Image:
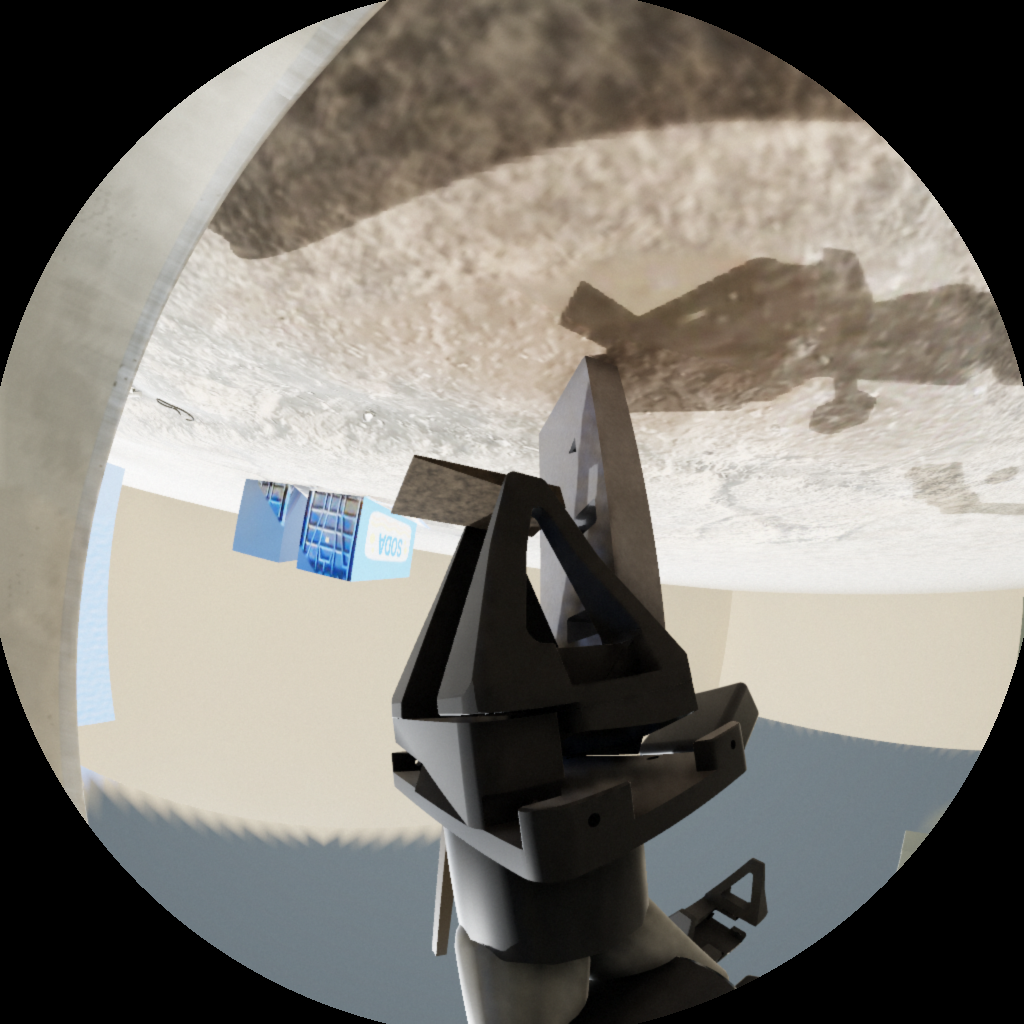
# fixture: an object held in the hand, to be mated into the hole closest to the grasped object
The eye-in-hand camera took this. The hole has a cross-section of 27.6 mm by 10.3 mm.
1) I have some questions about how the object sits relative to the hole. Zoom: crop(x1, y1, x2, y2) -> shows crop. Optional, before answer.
crop(270, 310, 610, 650)
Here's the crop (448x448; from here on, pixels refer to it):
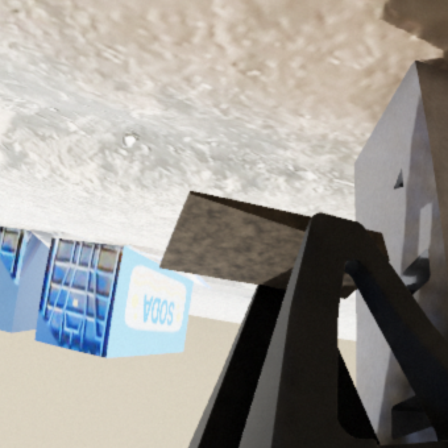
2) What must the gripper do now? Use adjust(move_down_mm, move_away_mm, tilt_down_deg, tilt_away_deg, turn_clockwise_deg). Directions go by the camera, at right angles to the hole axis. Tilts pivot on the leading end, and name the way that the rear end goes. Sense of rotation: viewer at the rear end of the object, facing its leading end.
adjust(2.3, -0.5, 0, 13, 4)
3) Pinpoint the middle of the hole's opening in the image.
(407, 283)
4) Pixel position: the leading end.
(364, 267)
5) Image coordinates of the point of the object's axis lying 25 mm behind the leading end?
(287, 253)
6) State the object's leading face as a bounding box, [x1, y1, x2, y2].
[341, 233, 390, 299]
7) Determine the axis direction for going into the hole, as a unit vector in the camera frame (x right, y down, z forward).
[0.95, 0.17, 0.25]
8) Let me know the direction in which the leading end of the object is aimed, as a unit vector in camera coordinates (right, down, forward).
[0.88, 0.15, 0.46]
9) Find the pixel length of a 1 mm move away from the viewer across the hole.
1.4
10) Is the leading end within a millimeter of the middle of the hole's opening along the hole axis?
No
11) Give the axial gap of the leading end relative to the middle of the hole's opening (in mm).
14
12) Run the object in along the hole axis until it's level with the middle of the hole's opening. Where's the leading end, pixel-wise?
(408, 276)
